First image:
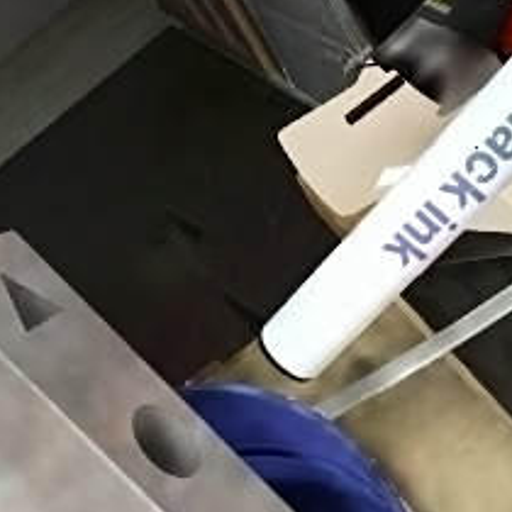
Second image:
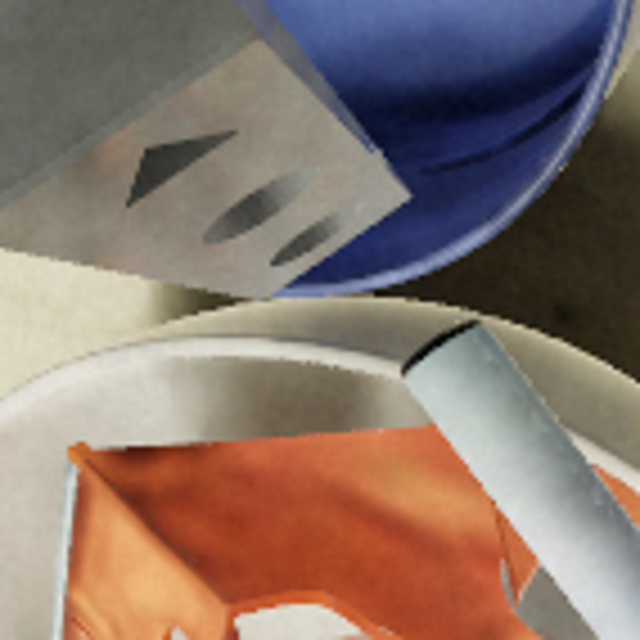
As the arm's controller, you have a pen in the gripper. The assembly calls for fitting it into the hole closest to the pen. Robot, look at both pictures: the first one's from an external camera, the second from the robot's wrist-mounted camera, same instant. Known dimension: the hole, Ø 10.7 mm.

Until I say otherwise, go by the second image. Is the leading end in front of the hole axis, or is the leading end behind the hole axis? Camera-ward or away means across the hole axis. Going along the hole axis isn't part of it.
Behind

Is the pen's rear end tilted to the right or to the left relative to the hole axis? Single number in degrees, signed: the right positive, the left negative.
-1

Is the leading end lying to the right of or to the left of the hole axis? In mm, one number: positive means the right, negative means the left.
4

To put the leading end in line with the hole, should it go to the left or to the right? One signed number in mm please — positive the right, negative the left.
-4

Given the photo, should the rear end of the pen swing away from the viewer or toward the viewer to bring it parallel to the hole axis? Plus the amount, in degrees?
Away, 5°
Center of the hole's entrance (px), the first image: [167, 440]
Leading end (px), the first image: [282, 359]
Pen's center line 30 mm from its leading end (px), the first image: [474, 159]
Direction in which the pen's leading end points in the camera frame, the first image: [-0.62, 0.68, 0.40]
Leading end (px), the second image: [437, 342]
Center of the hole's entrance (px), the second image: [260, 206]
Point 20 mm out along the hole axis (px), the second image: [418, 405]
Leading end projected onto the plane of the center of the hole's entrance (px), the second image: [310, 180]
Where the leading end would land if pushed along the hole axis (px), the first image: [191, 438]
